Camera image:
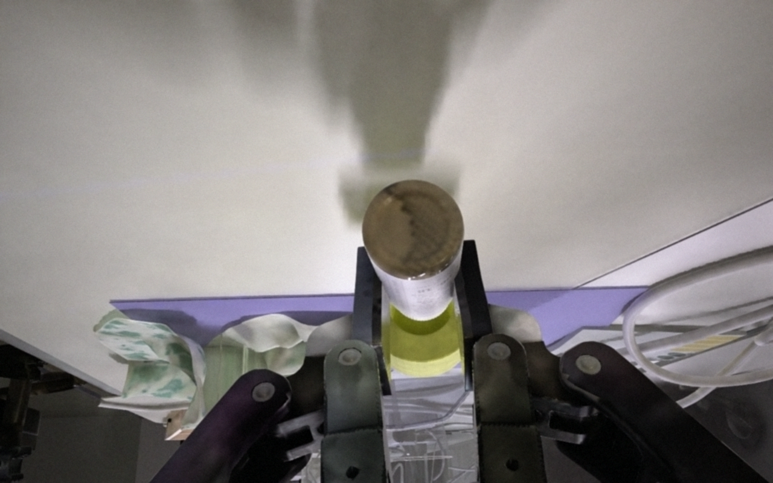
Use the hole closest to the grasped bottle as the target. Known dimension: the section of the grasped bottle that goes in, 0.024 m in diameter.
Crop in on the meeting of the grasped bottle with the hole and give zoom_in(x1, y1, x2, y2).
zoom_in(300, 130, 560, 390)
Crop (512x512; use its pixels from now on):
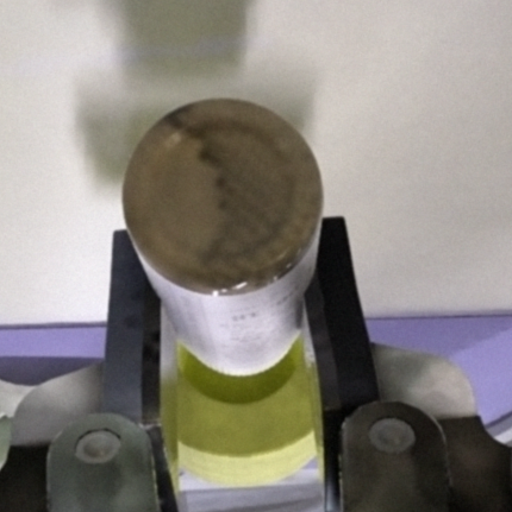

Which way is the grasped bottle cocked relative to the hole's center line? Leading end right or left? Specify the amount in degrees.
1 deg right

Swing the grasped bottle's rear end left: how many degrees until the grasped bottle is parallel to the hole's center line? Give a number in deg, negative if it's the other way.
-1

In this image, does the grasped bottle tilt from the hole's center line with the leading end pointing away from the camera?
yes

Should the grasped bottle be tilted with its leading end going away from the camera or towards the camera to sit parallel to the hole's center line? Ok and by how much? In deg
5 deg towards

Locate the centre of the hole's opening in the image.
(237, 339)

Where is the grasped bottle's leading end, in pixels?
(239, 317)

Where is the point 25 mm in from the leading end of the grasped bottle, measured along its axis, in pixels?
(235, 285)

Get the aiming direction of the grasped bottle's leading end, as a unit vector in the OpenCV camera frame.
[0.08, 0.28, 0.96]

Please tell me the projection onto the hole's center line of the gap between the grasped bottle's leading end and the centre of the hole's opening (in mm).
15.2

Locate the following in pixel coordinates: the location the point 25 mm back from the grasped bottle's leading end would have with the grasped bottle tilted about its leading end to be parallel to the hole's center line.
(236, 271)

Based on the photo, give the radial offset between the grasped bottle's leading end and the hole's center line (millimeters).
0.7
